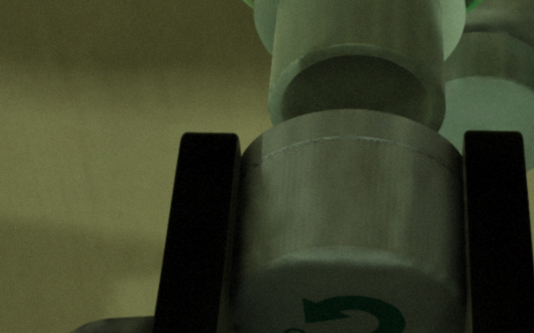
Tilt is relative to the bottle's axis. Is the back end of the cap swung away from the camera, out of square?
Yes
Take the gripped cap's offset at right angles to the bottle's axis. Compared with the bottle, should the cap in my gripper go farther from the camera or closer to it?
It should go farther from the camera.
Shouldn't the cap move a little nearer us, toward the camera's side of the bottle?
No
